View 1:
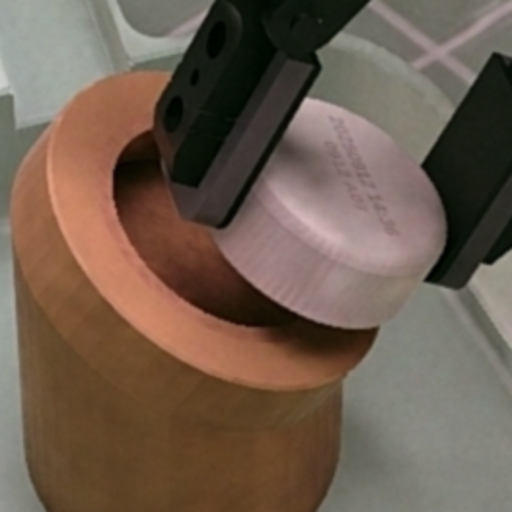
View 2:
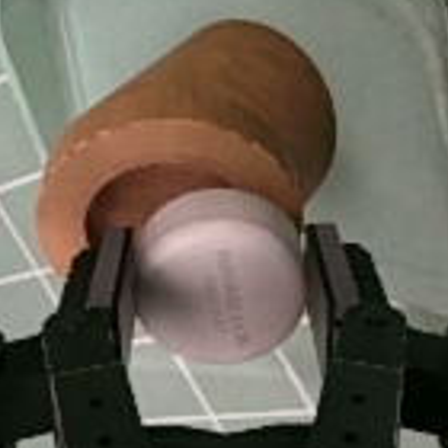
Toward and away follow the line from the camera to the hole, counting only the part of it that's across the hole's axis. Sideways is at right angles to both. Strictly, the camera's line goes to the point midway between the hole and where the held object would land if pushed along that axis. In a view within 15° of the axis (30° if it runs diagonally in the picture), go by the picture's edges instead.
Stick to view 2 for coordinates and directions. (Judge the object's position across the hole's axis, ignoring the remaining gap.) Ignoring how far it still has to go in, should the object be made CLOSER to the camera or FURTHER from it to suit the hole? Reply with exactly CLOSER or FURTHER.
CLOSER

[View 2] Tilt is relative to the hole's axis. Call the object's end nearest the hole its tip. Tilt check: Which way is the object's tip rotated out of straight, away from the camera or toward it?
The tip is rotated 8.2° away from the camera.

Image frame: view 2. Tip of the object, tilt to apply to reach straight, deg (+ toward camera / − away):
8.2°

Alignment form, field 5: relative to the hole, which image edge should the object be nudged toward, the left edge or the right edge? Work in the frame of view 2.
Left edge
